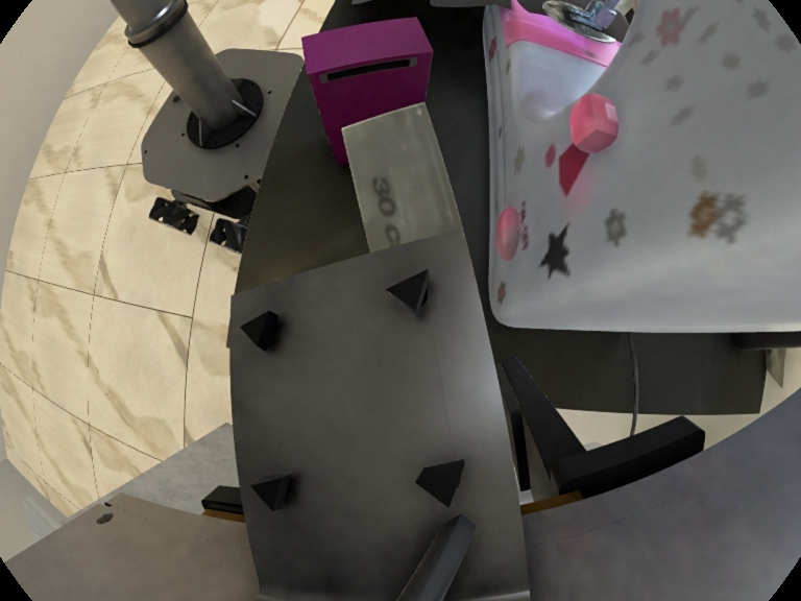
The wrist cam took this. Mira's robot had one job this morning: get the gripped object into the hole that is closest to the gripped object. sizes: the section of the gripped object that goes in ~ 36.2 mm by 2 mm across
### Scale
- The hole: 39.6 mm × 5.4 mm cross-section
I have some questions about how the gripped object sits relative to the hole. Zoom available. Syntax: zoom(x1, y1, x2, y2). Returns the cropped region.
zoom(250, 50, 490, 290)
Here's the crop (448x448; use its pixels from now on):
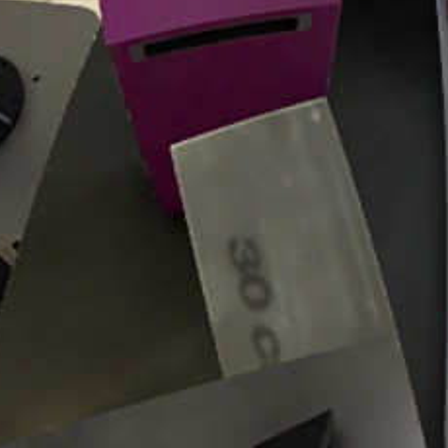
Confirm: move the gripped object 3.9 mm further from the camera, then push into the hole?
Not yet. Swing the gripped object's tail end 5° nearer to the camera, pivoting on its leading end. Roll it 14° clockwise, as seen from its tail end. Then make that move, and slide it straight in.
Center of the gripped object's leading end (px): (246, 120)
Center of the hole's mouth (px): (221, 35)
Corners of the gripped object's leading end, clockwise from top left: (169, 145), (325, 95), (326, 99), (172, 148)
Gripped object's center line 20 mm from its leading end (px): (268, 198)
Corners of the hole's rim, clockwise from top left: (141, 44), (298, 16), (297, 29), (144, 58)
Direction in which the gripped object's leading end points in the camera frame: [-0.24, -0.97, -0.04]
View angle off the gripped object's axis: 60°
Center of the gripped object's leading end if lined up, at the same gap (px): (249, 130)
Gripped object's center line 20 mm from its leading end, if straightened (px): (267, 194)
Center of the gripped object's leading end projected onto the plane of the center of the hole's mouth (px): (218, 25)
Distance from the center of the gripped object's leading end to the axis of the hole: 3.9 mm
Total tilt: 5°
